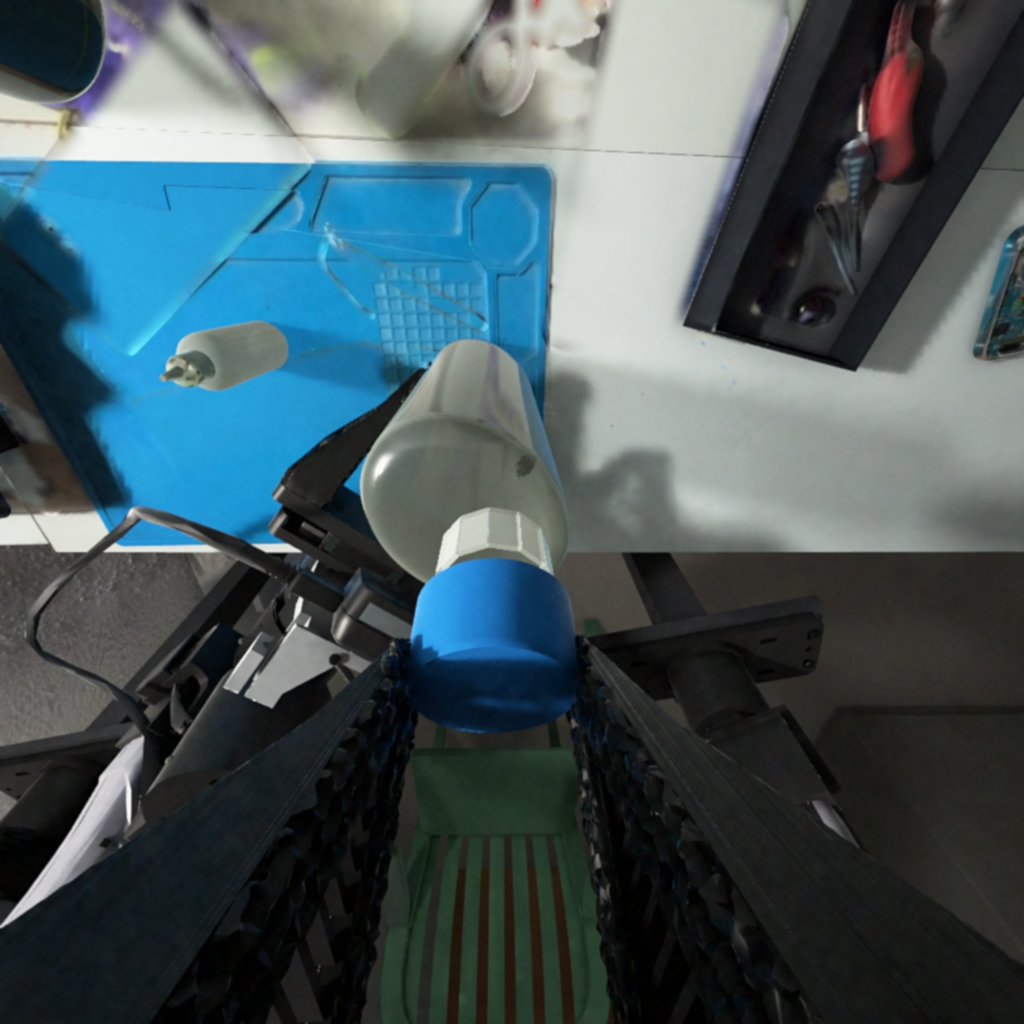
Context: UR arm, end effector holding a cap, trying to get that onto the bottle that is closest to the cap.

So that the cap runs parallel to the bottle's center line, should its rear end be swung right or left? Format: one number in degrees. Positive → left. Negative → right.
0

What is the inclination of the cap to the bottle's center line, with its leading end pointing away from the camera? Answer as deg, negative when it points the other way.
-10

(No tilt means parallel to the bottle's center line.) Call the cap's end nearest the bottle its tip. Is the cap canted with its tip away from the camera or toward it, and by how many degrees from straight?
Tip toward the camera, 10°
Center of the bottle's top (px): [494, 594]
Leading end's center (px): [494, 611]
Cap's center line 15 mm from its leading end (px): [494, 667]
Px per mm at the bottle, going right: 3.8
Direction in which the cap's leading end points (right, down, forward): [-0.03, -0.64, 0.77]
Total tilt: 10°
